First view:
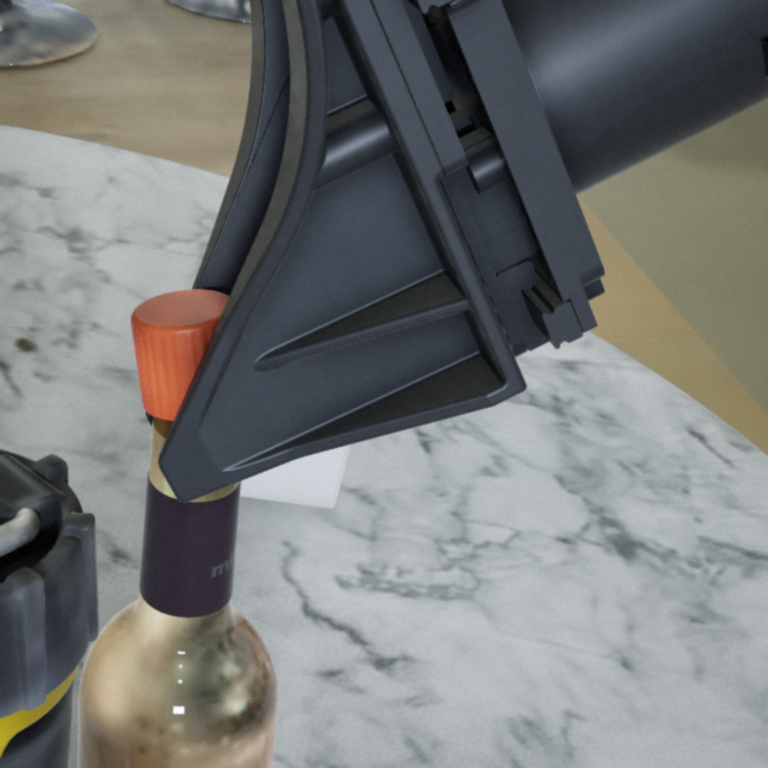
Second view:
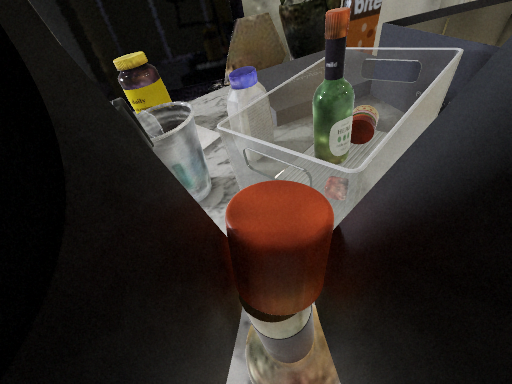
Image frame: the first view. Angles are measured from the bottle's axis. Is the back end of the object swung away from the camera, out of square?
Yes
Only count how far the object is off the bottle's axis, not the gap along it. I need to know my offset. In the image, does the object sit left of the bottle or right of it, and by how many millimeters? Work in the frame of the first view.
Left of it, 1.0 mm
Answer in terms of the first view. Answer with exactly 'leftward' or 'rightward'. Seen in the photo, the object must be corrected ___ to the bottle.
rightward
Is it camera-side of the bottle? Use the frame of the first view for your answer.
No.
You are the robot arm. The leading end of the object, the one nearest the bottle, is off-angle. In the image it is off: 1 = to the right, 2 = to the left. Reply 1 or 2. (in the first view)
1
